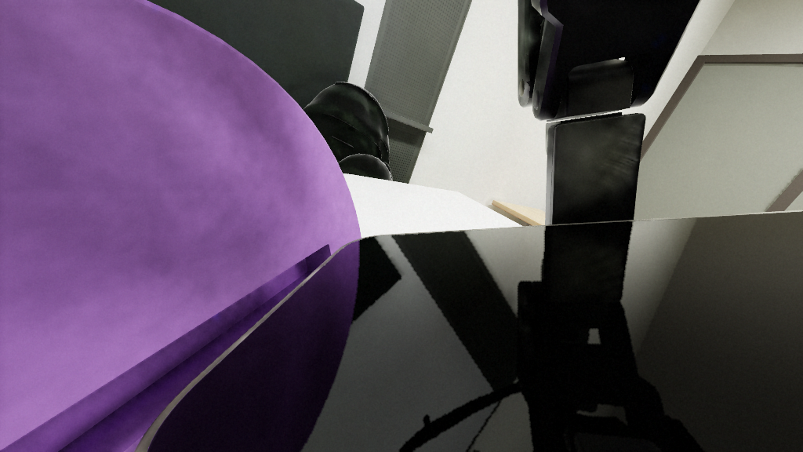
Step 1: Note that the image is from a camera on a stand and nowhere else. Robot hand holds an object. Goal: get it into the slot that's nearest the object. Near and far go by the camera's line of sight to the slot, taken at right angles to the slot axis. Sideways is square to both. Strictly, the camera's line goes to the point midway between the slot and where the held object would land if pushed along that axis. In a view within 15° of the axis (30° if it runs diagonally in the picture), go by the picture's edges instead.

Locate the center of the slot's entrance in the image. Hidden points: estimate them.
(252, 316)

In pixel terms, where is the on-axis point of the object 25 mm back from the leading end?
(400, 309)

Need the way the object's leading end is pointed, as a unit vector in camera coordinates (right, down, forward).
[-0.97, 0.06, 0.22]

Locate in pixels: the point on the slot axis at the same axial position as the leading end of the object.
(298, 319)

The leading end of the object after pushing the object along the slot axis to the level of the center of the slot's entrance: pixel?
(249, 305)

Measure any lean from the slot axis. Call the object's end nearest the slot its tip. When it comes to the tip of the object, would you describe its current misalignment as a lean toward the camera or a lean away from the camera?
Toward

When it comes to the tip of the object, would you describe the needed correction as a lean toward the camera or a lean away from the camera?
Away

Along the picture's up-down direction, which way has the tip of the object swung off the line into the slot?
Downward

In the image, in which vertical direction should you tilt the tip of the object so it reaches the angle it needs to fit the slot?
Up

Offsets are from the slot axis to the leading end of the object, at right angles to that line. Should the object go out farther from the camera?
Yes

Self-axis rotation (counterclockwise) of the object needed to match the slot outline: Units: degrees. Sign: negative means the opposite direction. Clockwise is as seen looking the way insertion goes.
-2

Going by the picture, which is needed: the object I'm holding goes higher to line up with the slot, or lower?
lower

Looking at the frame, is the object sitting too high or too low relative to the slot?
Too high

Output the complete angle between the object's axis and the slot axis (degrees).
4°
